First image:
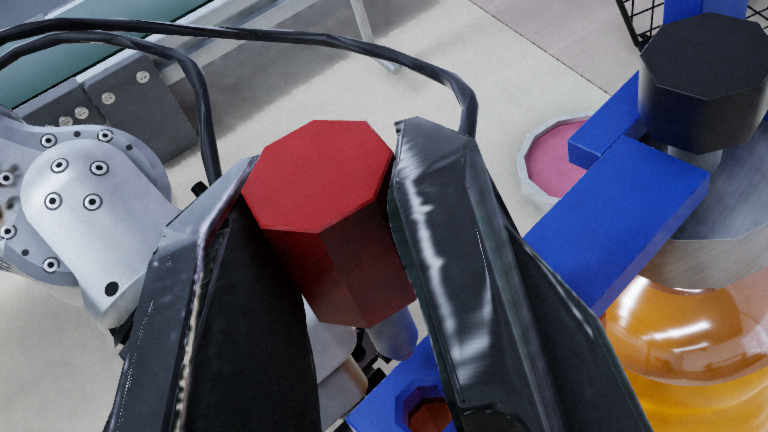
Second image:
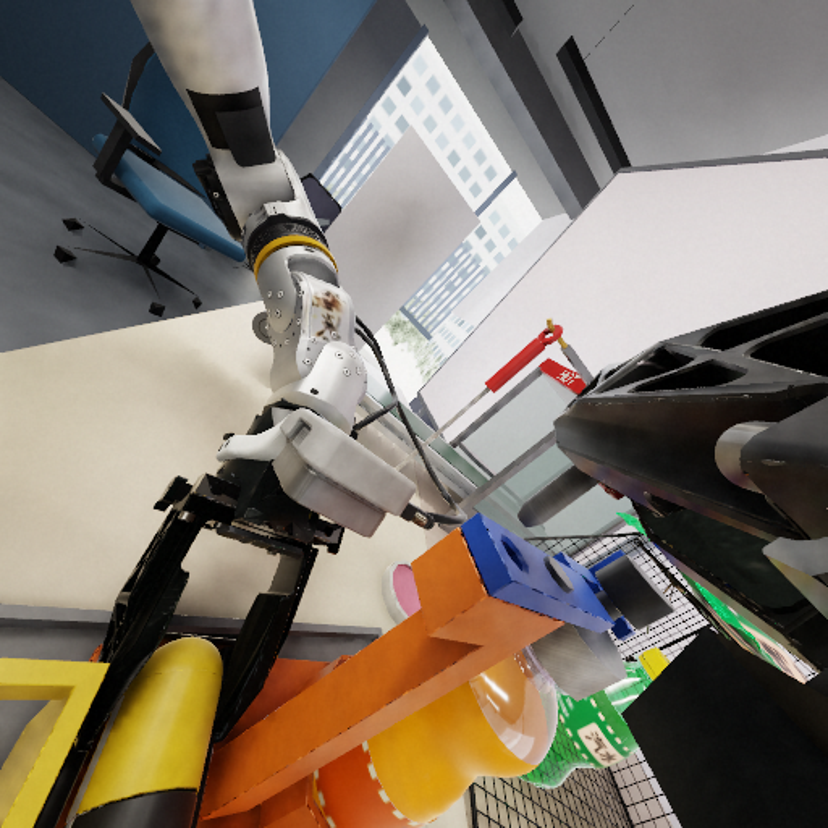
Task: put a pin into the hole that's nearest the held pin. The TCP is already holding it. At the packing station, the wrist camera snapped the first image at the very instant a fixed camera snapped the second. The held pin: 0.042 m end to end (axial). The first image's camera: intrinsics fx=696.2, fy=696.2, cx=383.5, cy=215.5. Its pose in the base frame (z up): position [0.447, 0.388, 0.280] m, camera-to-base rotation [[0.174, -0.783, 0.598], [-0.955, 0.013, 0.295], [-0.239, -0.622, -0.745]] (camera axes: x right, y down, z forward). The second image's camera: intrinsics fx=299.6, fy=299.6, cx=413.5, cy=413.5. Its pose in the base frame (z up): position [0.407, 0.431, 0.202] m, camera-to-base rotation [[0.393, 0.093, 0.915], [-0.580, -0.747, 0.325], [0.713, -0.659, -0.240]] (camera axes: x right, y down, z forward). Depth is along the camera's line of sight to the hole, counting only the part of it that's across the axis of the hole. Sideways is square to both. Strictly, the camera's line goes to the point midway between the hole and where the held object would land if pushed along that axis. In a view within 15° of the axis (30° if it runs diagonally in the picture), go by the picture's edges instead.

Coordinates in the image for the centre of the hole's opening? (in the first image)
(426, 407)
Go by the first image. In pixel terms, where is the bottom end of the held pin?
(402, 350)
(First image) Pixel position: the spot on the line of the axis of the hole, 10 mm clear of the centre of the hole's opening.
(413, 378)
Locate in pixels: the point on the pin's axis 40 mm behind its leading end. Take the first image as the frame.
(320, 182)
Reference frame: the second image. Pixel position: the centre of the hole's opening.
(514, 553)
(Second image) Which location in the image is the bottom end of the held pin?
(522, 521)
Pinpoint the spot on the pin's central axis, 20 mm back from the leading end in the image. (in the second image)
(582, 476)
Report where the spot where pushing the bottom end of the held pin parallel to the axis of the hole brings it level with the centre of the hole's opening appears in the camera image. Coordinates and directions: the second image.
(507, 532)
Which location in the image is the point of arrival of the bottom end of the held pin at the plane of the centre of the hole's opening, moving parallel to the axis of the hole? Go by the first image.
(409, 365)
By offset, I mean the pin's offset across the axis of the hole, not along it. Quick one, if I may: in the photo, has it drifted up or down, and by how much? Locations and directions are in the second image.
Up, 5 mm
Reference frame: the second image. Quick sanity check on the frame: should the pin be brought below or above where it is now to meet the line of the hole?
Below
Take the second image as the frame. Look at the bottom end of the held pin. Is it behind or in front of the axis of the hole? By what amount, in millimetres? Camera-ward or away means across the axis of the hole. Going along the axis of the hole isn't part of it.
Behind, 6 mm
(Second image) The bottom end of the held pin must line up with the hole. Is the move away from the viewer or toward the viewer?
Toward
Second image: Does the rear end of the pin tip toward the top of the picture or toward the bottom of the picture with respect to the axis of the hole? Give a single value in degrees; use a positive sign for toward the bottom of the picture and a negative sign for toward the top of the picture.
-1
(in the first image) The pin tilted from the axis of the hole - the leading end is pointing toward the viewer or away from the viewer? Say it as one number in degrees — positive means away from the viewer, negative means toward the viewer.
-1
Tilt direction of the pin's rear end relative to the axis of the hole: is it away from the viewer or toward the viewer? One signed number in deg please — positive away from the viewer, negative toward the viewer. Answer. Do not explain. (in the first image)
1
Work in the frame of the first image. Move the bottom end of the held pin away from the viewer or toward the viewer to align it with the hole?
Toward
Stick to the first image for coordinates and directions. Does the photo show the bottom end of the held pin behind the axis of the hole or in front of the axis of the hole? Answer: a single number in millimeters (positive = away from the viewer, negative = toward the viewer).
8
